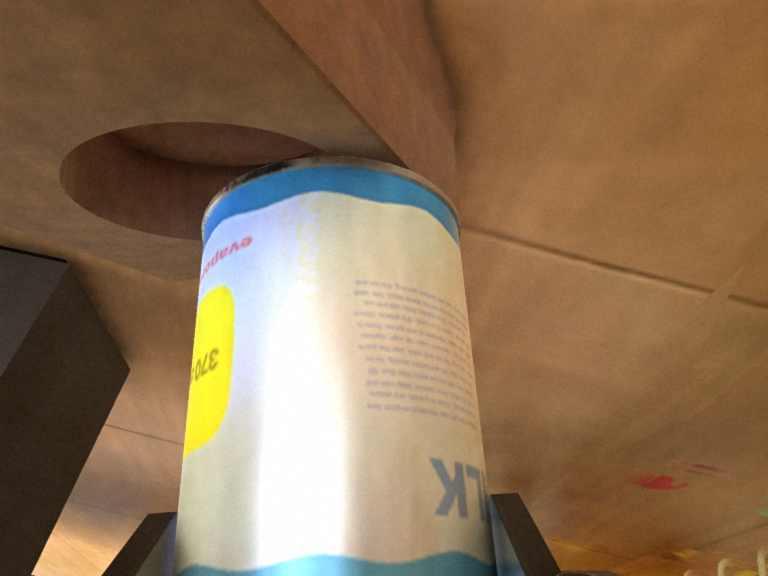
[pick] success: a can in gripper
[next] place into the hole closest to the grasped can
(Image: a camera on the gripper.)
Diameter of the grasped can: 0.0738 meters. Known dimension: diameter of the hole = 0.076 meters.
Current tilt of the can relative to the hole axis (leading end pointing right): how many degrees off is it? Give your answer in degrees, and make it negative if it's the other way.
+2
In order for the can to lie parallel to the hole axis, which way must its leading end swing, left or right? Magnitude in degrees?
2° left
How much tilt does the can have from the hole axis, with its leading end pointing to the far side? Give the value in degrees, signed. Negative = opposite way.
+12
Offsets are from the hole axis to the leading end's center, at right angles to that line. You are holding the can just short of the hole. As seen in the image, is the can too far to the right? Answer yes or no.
Yes
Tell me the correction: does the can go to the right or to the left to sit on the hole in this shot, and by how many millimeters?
To the left, 32.4 millimeters
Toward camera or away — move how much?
11.1 mm toward the camera.
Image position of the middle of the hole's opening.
[215, 194]
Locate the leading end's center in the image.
[333, 235]
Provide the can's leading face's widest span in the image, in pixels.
256
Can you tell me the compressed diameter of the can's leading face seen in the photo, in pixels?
137
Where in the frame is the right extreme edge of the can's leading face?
[456, 240]
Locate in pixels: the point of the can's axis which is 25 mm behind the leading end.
[334, 313]
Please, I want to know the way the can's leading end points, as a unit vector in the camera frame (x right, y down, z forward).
[-0.05, -0.89, 0.45]
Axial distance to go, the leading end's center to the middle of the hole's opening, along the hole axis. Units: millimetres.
7.9 mm
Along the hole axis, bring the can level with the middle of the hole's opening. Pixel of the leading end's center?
[332, 210]
